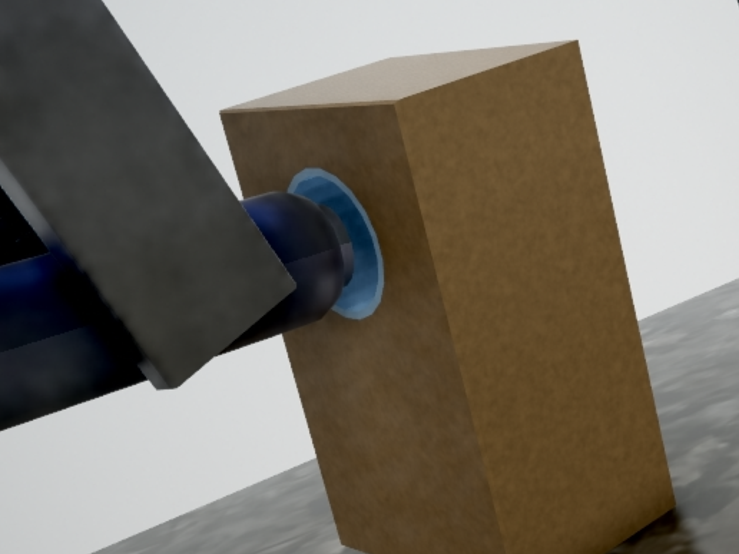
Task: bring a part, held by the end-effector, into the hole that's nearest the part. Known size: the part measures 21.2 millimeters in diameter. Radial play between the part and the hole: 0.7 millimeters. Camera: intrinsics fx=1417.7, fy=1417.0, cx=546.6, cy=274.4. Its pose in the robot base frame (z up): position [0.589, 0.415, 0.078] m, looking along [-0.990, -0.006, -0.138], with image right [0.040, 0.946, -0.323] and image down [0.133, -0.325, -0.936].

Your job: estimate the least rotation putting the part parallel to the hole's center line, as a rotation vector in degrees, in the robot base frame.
[3, 3, 1]
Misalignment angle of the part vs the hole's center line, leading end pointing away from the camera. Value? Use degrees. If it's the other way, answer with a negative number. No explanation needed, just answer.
-1
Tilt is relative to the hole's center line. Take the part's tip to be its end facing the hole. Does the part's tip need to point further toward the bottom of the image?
No
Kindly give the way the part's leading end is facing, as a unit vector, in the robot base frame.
[-0.62, 0.78, -0.07]
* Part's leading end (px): (328,246)
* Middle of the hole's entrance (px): (333,244)
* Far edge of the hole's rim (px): (299,258)
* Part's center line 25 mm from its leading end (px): (187,290)
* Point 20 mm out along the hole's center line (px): (226,287)
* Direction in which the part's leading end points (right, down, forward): [0.74, -0.27, 0.62]
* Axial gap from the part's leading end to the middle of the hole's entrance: 0.05 cm
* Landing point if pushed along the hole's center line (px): (331,245)
